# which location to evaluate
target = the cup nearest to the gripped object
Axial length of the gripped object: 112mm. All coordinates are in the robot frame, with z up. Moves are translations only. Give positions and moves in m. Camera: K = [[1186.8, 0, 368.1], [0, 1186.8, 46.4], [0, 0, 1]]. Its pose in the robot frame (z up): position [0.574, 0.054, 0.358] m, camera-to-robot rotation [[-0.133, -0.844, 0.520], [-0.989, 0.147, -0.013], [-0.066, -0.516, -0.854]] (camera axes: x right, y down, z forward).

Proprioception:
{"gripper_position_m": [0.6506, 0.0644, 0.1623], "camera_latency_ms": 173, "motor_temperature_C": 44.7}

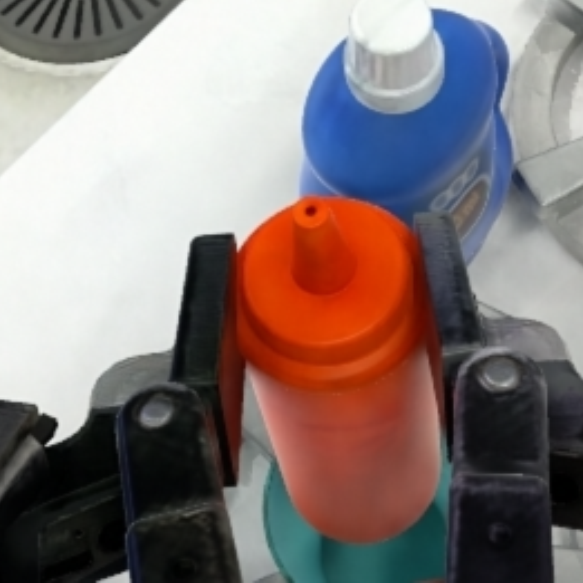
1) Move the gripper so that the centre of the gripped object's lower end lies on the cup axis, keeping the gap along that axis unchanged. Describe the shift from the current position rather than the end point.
[-0.0076, -0.0007, 0.0000]

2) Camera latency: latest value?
173 ms
